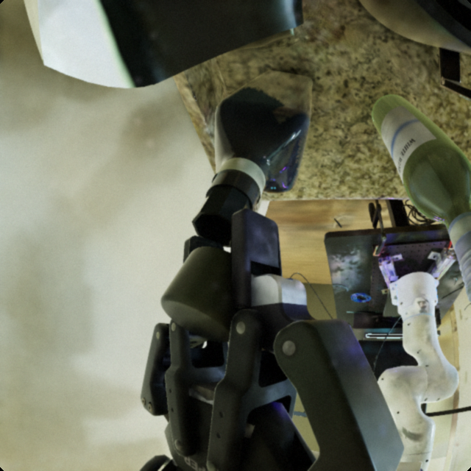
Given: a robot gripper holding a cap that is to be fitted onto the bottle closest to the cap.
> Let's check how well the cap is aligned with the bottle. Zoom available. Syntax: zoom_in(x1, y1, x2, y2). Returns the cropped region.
zoom_in(140, 140, 350, 350)
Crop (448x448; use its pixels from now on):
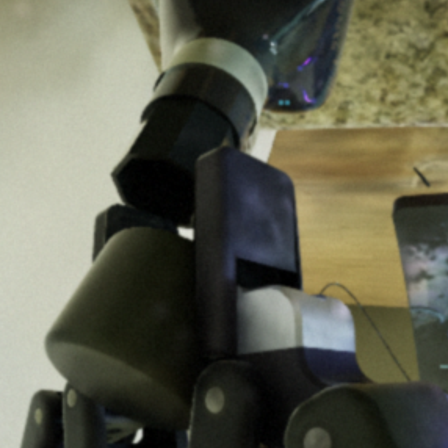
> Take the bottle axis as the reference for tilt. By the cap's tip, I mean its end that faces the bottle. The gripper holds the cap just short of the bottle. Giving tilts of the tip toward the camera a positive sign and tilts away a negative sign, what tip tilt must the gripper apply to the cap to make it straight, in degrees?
+3.5°
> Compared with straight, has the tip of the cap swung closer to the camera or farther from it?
farther
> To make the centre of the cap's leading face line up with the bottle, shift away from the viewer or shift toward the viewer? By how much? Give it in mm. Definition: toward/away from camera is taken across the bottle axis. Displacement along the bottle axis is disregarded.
5.7 mm away
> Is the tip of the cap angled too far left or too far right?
Too far right
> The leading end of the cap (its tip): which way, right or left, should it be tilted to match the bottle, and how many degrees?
Left, 4.9°
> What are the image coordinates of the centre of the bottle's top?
(160, 193)
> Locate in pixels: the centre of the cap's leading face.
(175, 283)
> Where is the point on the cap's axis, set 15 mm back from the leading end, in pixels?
(143, 343)
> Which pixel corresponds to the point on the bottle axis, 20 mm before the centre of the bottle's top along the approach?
(128, 259)
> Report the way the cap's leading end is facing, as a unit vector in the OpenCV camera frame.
[0.36, -0.65, 0.67]
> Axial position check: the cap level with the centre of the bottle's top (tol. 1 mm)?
No
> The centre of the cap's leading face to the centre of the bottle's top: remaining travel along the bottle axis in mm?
23.9 mm
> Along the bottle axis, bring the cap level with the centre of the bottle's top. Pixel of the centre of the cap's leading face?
(209, 199)
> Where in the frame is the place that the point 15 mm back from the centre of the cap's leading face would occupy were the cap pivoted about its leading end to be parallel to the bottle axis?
(148, 347)
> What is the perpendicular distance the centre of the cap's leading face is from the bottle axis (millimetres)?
12.5
